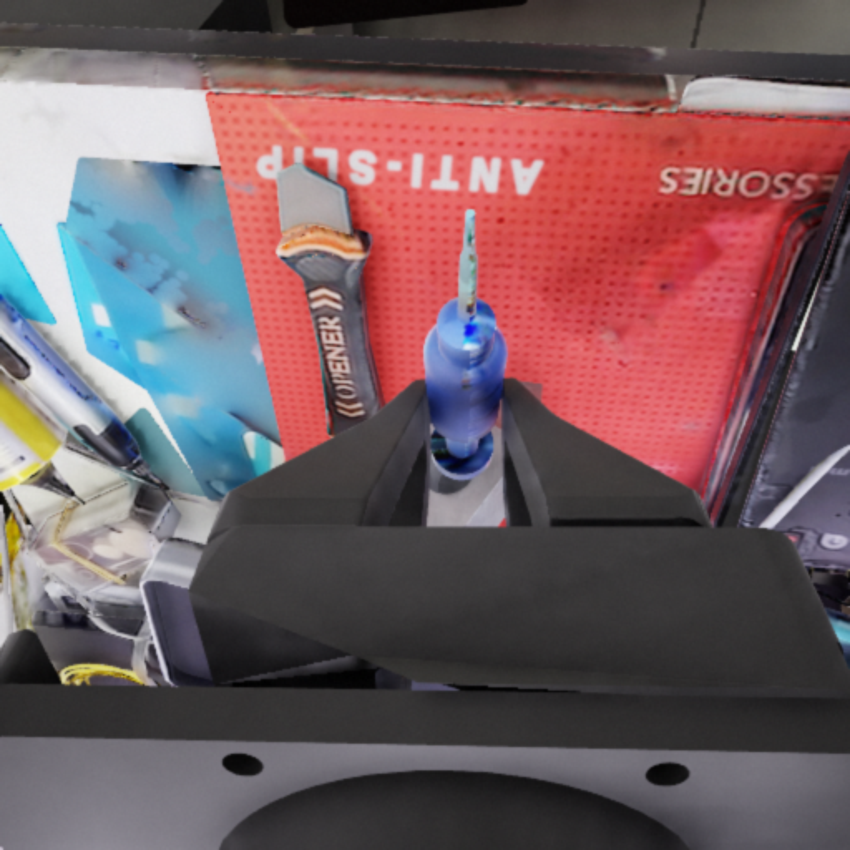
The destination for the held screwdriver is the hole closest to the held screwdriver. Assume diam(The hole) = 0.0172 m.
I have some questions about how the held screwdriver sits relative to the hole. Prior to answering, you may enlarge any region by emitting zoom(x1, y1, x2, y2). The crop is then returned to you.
zoom(290, 320, 590, 620)
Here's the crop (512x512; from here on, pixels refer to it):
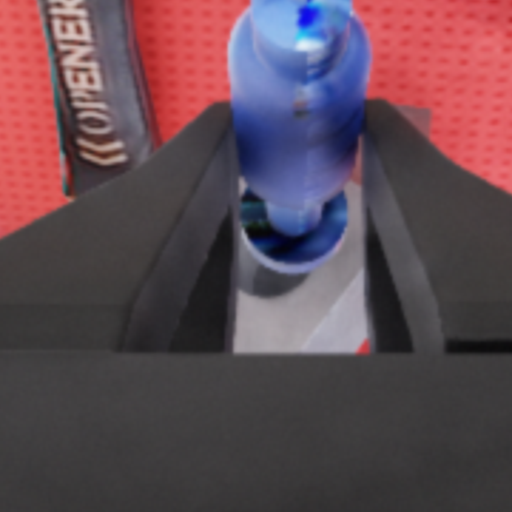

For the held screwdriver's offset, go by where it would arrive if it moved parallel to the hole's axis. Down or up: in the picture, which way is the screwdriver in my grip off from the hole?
down

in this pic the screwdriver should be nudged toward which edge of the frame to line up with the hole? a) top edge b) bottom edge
a

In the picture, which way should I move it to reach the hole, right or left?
left

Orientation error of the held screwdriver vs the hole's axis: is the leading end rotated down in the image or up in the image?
Up

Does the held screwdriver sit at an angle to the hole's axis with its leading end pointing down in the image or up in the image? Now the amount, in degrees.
Up, 3°

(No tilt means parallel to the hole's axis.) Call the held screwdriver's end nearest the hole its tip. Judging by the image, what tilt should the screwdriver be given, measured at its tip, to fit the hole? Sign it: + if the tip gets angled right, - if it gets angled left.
13°

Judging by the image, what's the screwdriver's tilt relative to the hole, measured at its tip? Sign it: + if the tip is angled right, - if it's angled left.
-13°
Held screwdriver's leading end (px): (293, 224)
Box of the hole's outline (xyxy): [220, 202, 318, 297]
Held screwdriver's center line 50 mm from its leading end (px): (297, 116)
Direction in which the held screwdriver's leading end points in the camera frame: [0.04, 0.30, 0.95]
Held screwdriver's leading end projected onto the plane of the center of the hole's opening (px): (316, 258)
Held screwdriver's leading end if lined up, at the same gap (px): (242, 215)
